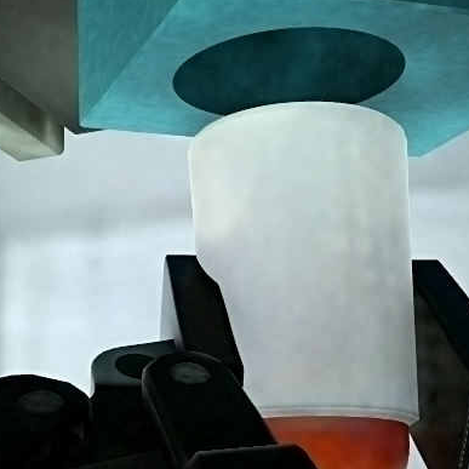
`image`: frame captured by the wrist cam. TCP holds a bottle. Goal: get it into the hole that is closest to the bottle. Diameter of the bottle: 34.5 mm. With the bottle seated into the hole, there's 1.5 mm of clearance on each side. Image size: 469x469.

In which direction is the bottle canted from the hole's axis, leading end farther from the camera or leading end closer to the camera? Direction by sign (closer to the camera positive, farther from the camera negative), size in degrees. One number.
-2
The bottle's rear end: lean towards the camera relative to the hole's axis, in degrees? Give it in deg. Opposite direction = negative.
2
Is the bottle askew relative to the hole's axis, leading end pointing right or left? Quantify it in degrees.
1 degree right
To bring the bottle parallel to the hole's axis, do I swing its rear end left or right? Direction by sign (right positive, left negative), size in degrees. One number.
1
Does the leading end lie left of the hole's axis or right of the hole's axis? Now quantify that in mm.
0.5 mm right
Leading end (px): (294, 140)
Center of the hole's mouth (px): (286, 77)
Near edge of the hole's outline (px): (282, 28)
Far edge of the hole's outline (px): (289, 117)
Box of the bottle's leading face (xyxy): [188, 97, 405, 176]
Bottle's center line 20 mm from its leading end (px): (301, 260)
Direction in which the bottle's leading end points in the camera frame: [0.02, -0.94, 0.33]
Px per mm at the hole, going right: 6.2
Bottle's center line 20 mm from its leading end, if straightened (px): (304, 261)
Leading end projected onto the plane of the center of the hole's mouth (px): (289, 78)
